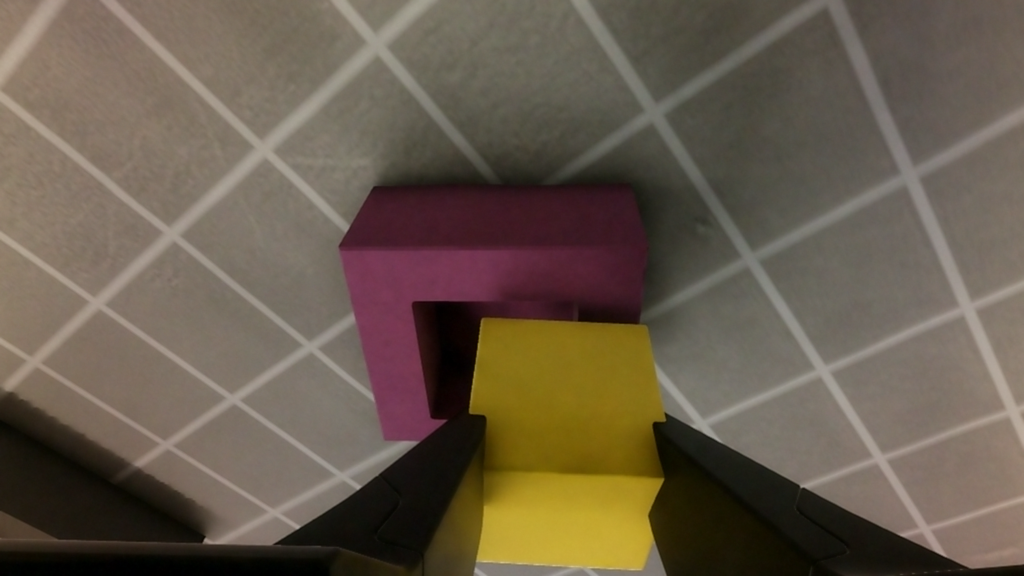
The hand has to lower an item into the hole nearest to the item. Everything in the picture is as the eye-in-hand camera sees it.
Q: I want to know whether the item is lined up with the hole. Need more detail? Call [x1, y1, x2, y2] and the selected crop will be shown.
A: [330, 26, 880, 576]
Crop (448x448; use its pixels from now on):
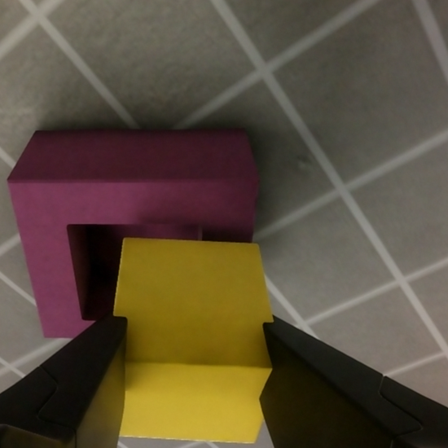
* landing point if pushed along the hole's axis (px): (186, 275)

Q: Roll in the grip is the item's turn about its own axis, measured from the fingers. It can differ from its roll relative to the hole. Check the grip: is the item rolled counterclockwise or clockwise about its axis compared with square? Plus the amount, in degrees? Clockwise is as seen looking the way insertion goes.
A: counterclockwise, 0.9°

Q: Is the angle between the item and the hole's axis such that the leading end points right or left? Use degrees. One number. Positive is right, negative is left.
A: -0.1
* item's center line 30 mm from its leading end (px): (189, 386)

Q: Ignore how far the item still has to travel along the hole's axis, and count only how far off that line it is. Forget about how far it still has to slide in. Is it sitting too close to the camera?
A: Yes
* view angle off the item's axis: 49.0°
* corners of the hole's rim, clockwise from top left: (65, 224), (204, 224), (200, 322), (81, 320)

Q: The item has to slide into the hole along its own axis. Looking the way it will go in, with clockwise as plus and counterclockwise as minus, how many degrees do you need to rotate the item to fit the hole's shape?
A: -3.2°

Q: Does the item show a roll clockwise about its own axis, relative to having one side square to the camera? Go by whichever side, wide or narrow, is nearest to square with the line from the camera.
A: yes
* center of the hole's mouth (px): (137, 276)
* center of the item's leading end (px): (187, 285)

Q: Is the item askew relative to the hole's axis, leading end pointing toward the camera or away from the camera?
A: toward

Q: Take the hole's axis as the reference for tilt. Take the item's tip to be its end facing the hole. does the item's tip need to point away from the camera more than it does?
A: yes
